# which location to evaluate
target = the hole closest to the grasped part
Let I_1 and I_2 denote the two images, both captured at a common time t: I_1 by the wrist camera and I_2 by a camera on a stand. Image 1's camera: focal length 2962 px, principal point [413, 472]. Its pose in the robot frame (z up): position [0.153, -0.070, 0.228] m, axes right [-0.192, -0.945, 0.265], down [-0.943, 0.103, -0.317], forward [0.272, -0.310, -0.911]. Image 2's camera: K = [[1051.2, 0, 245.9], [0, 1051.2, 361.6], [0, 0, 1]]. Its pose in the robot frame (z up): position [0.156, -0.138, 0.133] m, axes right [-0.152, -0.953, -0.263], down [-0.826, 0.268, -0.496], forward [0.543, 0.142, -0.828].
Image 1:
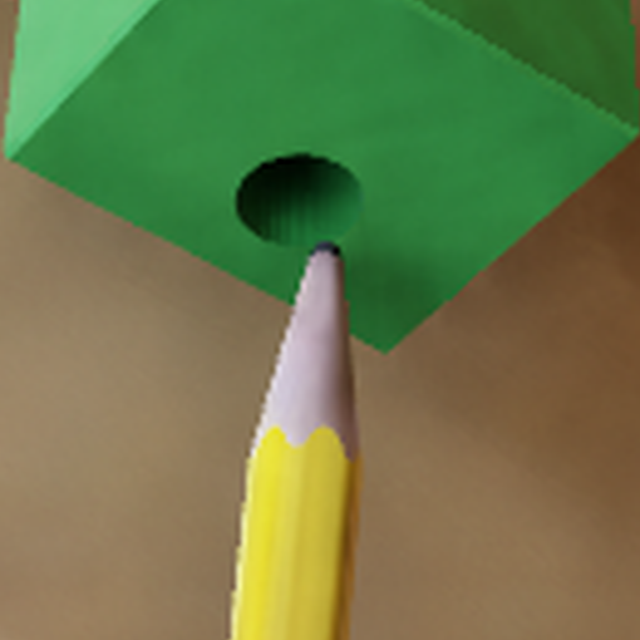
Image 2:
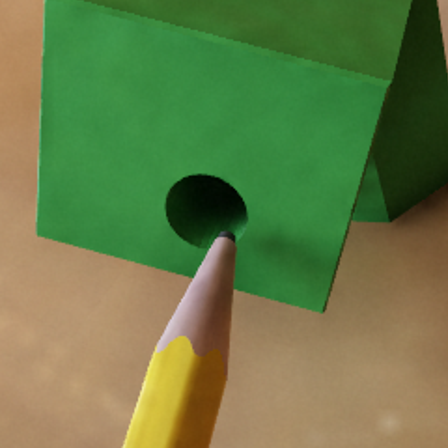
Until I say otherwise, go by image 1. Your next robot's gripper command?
Swing the grasped part's back end 5° right and 10° closer to the camera, pivoting on its leading end. Move the grasped part 1.9 mm left and 2.0 mm closer to the camera. Then push it straight in.
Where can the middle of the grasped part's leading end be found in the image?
[328, 243]
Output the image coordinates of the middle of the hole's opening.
[299, 201]
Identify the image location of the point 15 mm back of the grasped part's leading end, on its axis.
[305, 441]
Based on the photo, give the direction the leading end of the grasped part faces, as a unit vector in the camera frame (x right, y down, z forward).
[0.08, -0.86, 0.50]
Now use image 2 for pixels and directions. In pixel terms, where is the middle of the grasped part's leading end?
[228, 234]
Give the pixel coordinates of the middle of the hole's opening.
[206, 213]
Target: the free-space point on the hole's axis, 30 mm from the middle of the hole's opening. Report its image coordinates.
[112, 428]
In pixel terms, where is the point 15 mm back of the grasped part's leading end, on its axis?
[191, 355]
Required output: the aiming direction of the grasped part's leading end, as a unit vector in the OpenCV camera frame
[0.20, -0.78, 0.59]
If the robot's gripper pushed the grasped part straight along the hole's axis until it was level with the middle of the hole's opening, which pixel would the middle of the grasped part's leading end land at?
[232, 224]
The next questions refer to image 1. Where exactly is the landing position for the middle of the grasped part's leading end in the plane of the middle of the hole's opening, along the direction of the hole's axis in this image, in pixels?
[328, 224]
